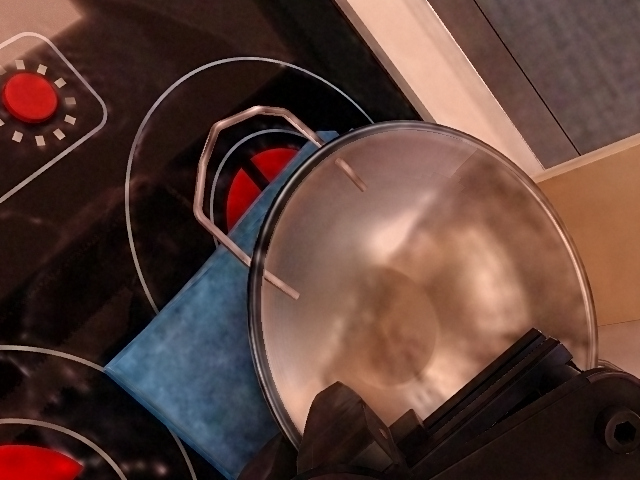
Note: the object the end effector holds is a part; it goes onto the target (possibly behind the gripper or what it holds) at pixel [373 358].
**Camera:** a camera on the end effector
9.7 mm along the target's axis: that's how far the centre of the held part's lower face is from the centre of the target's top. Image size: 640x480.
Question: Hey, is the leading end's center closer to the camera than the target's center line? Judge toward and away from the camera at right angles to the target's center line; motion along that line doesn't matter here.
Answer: Yes
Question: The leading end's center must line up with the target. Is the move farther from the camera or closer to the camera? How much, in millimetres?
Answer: Farther, 1.6 mm
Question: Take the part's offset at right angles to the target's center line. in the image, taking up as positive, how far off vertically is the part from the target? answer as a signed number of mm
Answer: +8.1 mm
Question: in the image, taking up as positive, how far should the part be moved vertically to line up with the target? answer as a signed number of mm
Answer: -8.1 mm
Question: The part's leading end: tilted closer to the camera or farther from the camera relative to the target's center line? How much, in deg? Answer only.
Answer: Farther, 13°
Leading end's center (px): (386, 325)
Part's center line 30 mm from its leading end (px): (447, 310)
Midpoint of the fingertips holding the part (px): (322, 448)
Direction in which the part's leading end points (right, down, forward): [-0.41, 0.23, 0.88]
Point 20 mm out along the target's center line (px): (422, 349)
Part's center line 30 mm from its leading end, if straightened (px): (467, 306)
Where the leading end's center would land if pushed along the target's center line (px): (363, 331)
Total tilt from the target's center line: 13°
